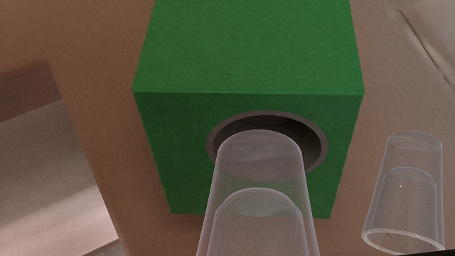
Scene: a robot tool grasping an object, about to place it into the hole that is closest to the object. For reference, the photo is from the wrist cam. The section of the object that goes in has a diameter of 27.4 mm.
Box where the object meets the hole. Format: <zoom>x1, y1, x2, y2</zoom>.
<zoom>160, 56, 360, 256</zoom>
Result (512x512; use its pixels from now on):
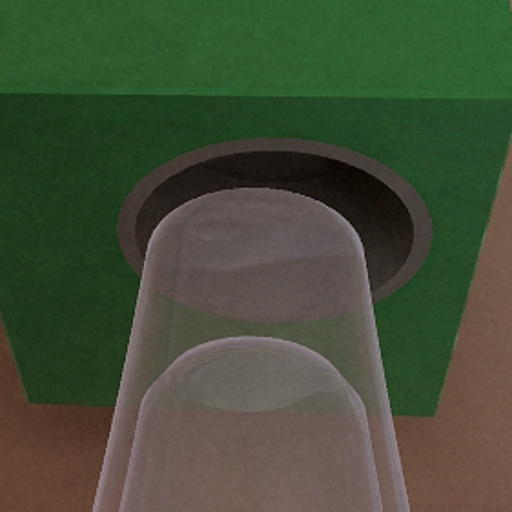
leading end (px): [254, 255]
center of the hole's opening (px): [272, 240]
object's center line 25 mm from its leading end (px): [251, 452]
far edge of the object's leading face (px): [254, 319]
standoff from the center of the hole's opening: 2.2 mm
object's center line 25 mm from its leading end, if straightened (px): [250, 461]
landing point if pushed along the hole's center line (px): [255, 239]
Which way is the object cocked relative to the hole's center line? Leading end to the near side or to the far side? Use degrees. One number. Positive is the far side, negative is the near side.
4
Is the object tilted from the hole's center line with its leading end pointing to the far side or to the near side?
far side
